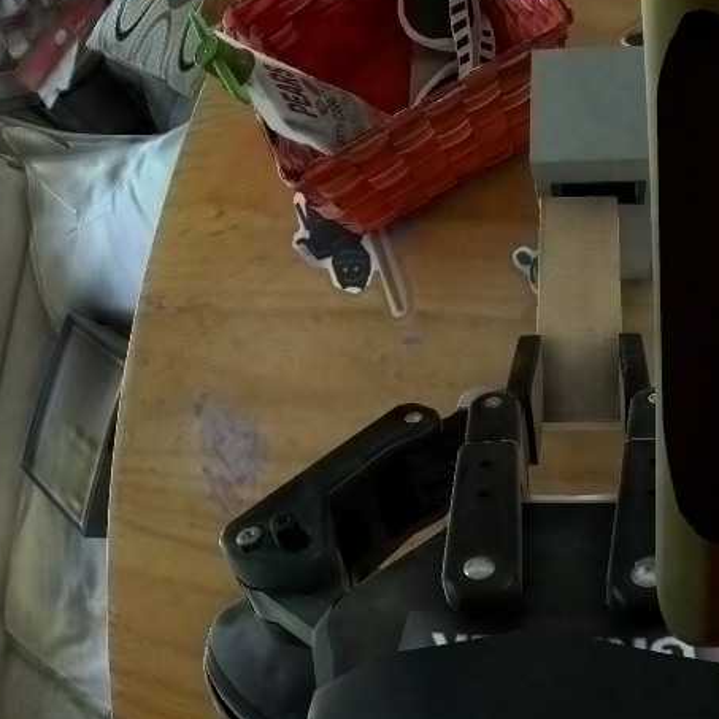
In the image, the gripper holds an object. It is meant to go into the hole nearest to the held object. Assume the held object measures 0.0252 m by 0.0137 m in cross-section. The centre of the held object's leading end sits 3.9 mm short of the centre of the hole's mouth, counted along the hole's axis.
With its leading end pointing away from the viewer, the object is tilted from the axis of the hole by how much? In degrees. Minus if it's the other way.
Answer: +4

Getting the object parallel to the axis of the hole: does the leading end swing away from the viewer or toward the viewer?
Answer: toward

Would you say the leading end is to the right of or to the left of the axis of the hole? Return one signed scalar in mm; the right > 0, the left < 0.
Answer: -6.7

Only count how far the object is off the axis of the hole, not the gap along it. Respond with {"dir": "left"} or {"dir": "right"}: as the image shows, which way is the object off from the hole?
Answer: {"dir": "left"}

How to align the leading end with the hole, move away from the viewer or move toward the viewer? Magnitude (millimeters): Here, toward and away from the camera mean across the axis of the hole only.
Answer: toward, 1.5 mm

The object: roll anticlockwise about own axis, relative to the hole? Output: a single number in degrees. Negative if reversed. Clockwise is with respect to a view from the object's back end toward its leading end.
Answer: -2

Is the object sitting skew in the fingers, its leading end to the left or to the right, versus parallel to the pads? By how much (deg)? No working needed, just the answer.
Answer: 0°
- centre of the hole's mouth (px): (598, 194)
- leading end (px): (579, 206)
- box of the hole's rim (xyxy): [558, 182, 638, 205]
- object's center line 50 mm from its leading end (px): (579, 348)
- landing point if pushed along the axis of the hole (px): (578, 196)
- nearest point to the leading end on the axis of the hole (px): (599, 204)
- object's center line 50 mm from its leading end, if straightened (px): (582, 351)
